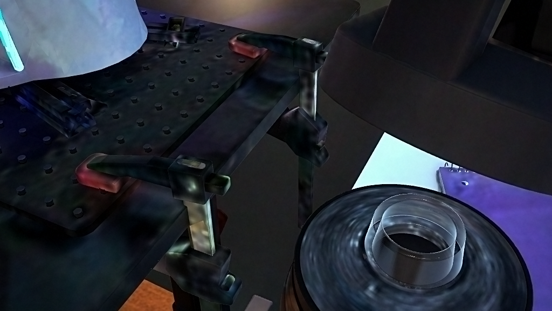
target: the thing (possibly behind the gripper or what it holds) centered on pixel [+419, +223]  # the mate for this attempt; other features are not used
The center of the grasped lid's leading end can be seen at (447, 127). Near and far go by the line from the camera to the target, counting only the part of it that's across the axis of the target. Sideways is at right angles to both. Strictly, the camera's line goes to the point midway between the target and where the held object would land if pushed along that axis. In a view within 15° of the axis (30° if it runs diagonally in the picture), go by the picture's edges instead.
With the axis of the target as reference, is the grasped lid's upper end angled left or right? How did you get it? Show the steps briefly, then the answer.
Lower end at (447, 127)
30 mm back along its center line: (499, 19)
If it were straight, that would be at (474, 23)
The difference has a component of 24.0 px right
At about 4.35 px/mm, that's 24.0 / 4.35 = 5.5 mm
Its upper end leans asin(5.5 / 30) = 11° that way, so its lower end points left
=> right
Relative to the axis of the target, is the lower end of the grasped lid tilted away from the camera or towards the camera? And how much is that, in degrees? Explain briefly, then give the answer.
If it were straight, the grasped lid would be seen about 56° from end-on
It's seen about 80° from end-on
Its upper end leans 80 - 56 = 24° away from the camera, so its lower end points towards the camera
=> towards, 24°
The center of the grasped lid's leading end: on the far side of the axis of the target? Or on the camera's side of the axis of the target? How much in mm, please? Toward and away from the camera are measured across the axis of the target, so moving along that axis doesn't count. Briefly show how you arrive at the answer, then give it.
Lower end at (447, 127), target at (419, 223)
Gap along the axis ≈ 34.2 mm
Pushed straight on, it lands at (424, 216)
Its miss has a component of 7.9 px away from the camera
Scale that way ≈ 2.23 px/mm
Offset = 7.9 / 2.23 = 3.5 mm
=> far side, 3.5 mm
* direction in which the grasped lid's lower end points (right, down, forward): [-0.32, 0.89, 0.33]
